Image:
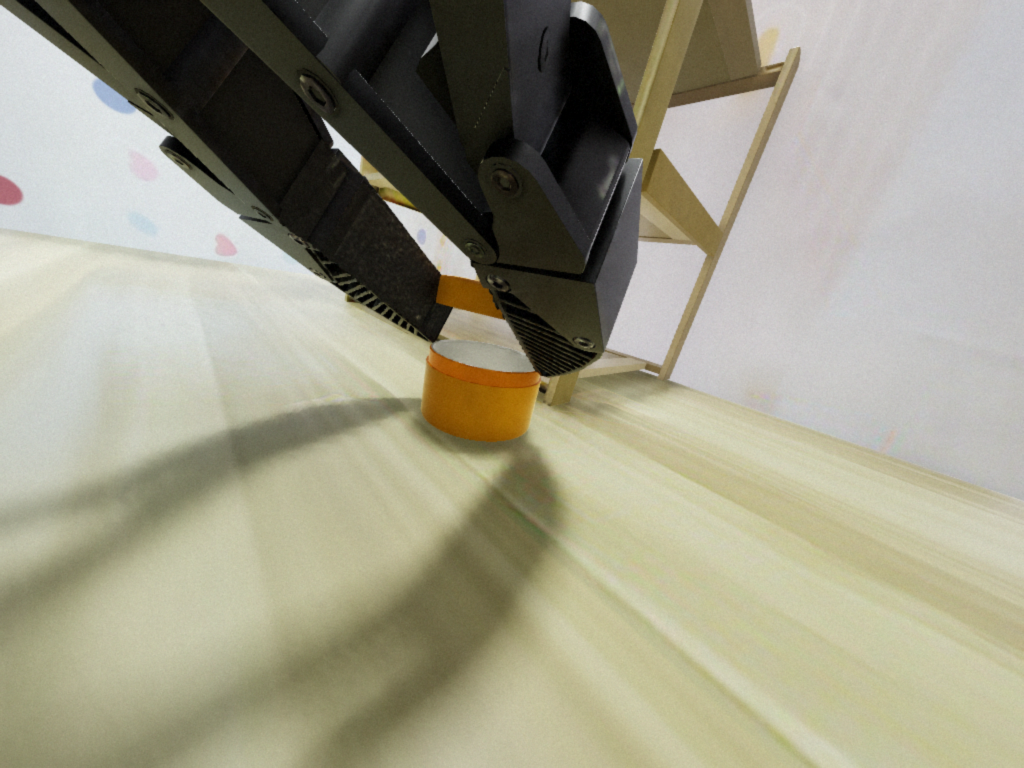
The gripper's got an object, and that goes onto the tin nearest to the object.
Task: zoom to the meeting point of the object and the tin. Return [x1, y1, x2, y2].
[430, 200, 630, 400]
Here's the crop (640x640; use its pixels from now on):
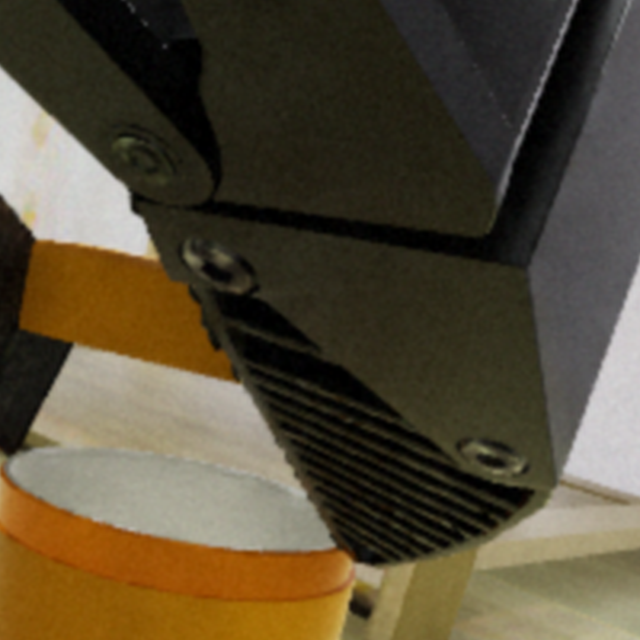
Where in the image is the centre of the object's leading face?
(211, 373)
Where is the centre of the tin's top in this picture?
(184, 492)
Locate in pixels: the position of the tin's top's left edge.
(2, 457)
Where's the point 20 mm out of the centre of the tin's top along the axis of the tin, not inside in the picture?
(210, 348)
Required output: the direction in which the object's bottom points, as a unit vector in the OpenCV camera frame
[-0.23, 0.95, 0.21]
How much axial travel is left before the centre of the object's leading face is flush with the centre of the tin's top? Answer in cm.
1.65 cm
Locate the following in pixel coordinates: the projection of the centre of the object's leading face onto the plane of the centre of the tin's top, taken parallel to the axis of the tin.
(190, 490)
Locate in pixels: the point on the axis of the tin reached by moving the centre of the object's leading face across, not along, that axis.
(206, 374)
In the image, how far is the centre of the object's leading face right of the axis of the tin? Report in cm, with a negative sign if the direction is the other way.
+0.08
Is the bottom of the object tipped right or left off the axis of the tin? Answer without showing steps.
Left
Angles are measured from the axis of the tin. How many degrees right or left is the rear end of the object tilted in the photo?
2° right.
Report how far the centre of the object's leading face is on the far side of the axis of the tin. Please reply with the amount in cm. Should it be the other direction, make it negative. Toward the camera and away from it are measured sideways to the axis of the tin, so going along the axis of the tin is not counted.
+0.20
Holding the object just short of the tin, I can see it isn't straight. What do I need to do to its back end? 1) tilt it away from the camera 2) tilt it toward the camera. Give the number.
2
